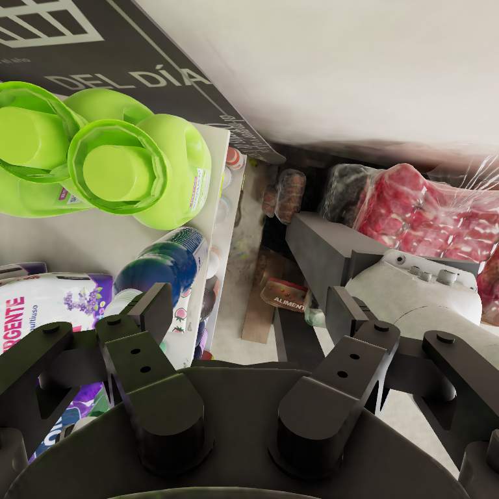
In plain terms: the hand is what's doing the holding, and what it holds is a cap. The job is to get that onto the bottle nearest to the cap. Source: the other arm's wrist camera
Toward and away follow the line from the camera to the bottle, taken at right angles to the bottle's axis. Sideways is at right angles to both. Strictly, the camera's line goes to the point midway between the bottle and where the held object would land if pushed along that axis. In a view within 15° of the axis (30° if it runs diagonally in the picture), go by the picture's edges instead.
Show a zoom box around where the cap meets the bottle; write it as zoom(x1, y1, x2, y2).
zoom(50, 380, 150, 480)
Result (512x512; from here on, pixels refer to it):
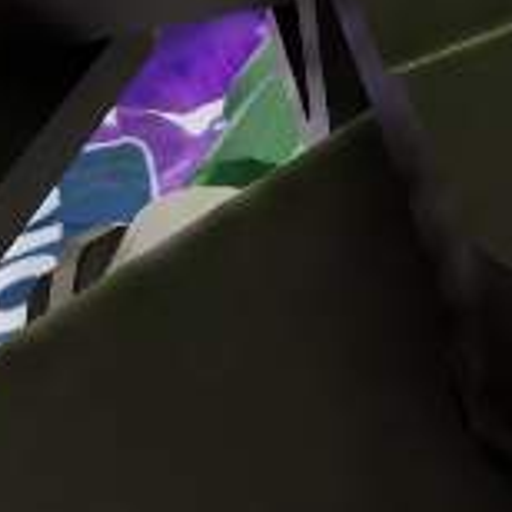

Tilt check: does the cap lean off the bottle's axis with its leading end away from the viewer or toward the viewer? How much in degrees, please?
toward, 9°

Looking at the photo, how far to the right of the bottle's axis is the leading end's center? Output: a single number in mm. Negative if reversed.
-2.7

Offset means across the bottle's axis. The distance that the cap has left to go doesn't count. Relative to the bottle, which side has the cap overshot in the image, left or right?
Left

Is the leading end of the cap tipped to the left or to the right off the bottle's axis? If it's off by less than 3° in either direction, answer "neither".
left

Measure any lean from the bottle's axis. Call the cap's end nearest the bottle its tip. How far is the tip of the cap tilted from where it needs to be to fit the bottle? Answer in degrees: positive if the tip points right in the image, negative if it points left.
-10°
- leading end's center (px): (223, 239)
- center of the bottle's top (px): (252, 215)
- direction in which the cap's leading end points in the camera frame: [-0.04, -0.44, 0.90]
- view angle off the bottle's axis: 48°
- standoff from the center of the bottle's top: 7.9 mm
